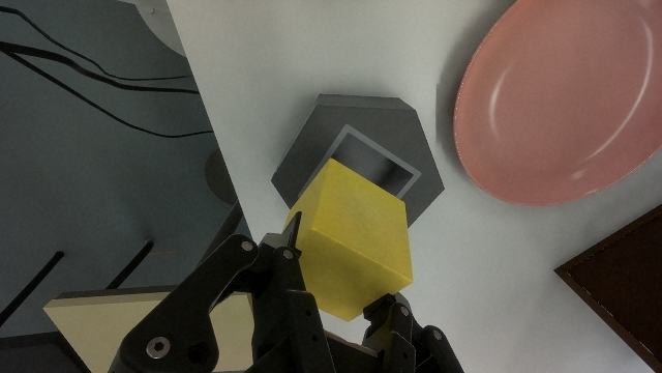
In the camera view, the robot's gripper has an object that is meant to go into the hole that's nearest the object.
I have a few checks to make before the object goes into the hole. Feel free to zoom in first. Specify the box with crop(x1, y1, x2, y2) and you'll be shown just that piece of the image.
crop(190, 90, 440, 340)
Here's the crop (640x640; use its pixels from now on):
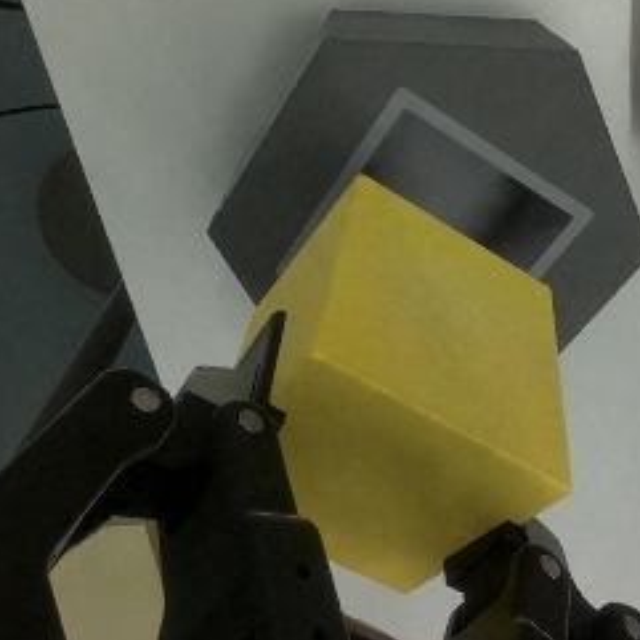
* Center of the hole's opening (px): [431, 243]
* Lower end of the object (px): [395, 299]
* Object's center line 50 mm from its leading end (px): [373, 449]
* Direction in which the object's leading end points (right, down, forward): [0.14, -0.61, 0.78]
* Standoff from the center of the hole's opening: 36.0 mm
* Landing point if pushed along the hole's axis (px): [390, 242]
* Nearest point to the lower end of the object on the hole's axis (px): [442, 300]
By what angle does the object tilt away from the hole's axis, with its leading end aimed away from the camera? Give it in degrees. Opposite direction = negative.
-10
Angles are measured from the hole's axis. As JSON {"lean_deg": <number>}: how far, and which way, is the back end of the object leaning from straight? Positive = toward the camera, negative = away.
{"lean_deg": -10}
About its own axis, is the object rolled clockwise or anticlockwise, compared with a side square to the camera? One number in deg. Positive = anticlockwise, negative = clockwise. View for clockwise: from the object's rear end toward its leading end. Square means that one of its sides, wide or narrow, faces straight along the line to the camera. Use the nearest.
-27
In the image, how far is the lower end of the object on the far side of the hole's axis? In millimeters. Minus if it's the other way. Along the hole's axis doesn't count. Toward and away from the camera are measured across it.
-2.6
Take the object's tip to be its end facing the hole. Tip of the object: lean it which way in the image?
Left
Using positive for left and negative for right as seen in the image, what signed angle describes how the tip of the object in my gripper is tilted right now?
-9°
